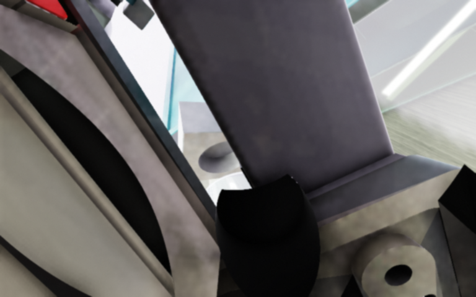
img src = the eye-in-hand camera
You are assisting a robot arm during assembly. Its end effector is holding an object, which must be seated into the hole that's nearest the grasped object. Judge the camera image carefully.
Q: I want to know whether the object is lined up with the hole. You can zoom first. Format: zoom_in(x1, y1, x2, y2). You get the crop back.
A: zoom_in(130, 110, 280, 260)
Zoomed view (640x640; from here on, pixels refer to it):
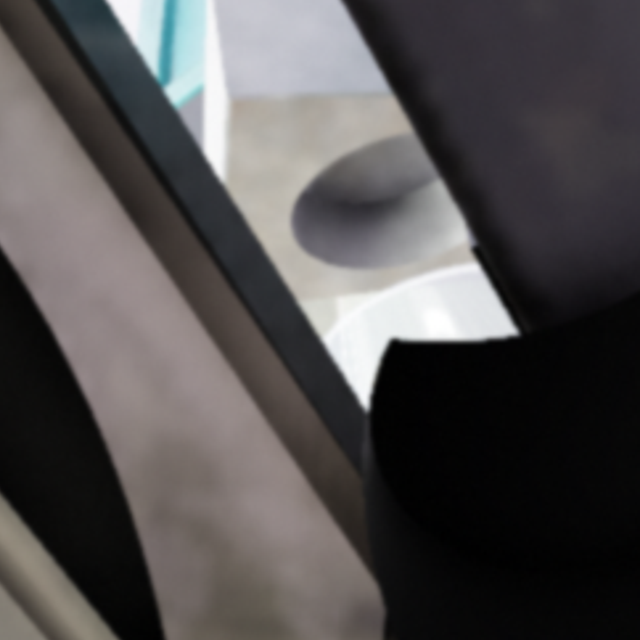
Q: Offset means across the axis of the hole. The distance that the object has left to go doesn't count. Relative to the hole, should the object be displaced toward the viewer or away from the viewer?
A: Away from the viewer
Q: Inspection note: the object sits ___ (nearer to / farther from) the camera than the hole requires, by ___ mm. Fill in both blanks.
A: Nearer to, 8.7 mm
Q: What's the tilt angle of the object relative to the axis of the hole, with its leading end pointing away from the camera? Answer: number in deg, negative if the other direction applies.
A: 1
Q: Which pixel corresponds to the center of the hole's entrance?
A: (405, 206)
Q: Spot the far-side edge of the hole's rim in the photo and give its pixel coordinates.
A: (421, 260)
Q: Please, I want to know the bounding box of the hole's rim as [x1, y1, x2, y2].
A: [291, 130, 512, 269]
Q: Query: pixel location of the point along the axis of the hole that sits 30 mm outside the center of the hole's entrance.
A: (450, 355)
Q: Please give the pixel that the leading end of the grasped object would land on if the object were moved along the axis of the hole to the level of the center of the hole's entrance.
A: (396, 180)
